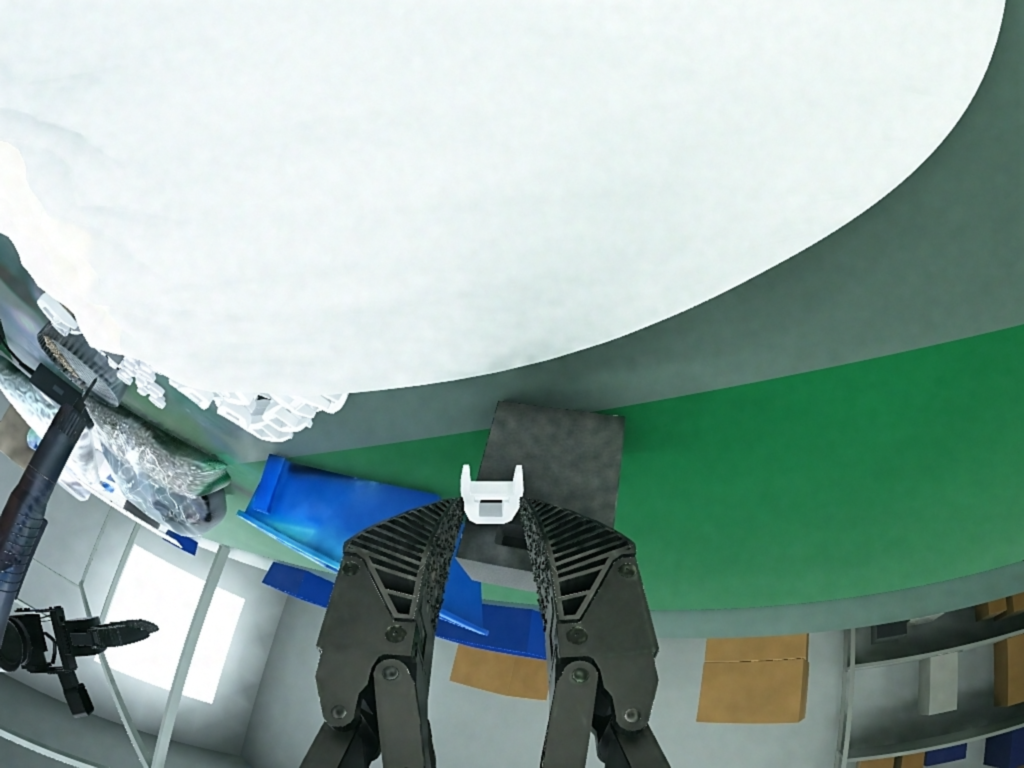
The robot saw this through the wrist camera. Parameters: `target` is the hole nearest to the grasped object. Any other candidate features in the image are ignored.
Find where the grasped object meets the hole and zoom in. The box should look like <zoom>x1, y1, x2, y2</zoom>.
<zoom>380, 420, 620, 660</zoom>
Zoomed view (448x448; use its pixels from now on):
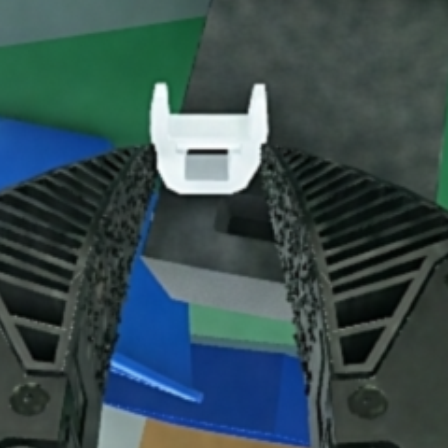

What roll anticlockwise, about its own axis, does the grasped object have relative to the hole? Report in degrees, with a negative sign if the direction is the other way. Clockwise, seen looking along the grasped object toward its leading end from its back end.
15

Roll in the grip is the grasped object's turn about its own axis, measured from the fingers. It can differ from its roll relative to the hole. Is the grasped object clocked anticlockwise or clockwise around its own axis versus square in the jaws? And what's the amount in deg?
Anticlockwise, 2°

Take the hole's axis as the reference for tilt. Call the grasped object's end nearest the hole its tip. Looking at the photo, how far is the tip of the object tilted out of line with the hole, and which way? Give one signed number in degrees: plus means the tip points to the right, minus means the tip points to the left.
-12°

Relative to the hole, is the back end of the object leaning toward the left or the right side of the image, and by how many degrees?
Toward the right side, 12 degrees

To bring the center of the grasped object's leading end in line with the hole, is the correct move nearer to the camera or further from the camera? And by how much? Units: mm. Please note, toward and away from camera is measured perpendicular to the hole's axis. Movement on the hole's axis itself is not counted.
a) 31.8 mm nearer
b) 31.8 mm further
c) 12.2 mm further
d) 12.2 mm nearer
d

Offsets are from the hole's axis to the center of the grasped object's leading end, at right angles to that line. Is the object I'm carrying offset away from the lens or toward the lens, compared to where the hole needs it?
It's offset away from the lens.

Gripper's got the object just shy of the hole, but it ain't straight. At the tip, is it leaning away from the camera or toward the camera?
Toward

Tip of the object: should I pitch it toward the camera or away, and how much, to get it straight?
Away, 10°

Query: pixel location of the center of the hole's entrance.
x=274, y=220

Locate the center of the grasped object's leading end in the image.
x=205, y=182

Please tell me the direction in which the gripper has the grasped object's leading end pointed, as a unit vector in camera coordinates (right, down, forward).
[-0.07, 0.76, 0.64]

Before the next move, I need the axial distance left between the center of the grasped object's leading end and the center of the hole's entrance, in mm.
1.8 mm

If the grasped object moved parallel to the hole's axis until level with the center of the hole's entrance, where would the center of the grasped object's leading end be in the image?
x=206, y=184

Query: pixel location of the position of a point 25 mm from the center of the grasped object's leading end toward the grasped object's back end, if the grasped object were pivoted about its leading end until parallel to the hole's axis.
x=188, y=136
